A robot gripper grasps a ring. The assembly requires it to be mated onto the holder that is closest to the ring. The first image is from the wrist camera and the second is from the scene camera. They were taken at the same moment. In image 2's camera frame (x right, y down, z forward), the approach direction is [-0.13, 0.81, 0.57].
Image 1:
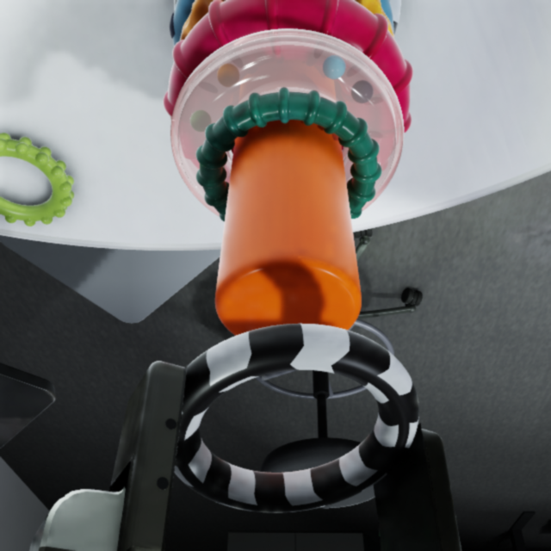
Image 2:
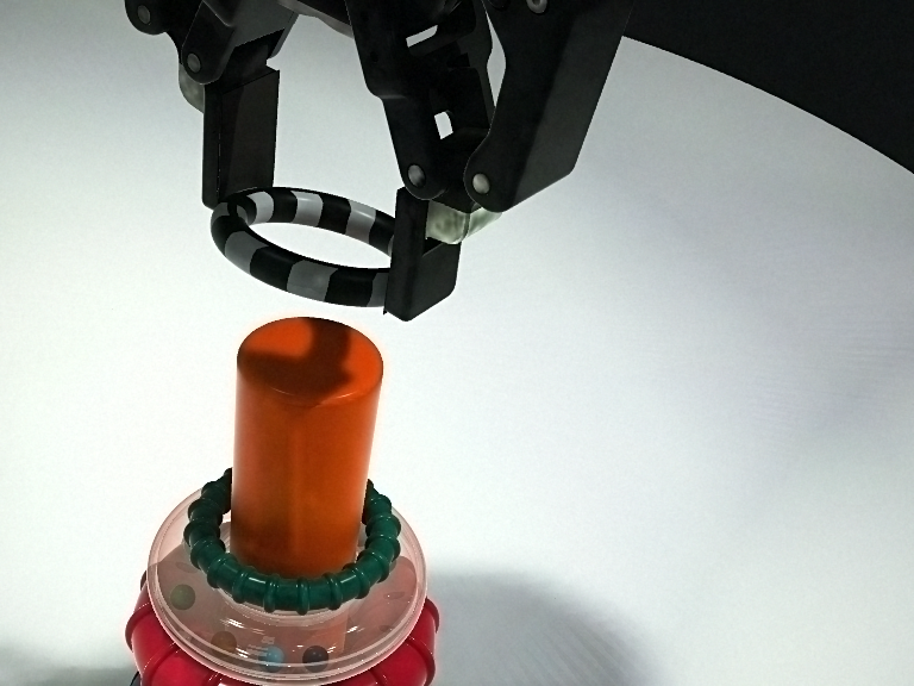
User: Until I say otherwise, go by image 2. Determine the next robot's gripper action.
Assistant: Tilt the ring's tail end 9° left and 10° closer to the camera, pivoting on its leading end. Then push it straight on.
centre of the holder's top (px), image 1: (288, 314)
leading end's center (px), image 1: (287, 409)
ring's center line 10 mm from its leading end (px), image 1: (291, 443)
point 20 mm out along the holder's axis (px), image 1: (288, 377)
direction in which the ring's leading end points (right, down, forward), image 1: [-0.09, -0.60, 0.80]
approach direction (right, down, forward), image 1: [0.01, -0.75, 0.66]
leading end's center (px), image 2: (319, 261)
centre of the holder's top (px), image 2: (311, 353)
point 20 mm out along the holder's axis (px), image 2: (316, 292)
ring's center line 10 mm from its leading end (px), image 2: (328, 227)
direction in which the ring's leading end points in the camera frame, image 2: [-0.27, 0.88, 0.40]
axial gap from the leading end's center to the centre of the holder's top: 29.4 mm
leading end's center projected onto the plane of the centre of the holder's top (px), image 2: (310, 351)
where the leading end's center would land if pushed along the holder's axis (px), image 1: (286, 312)
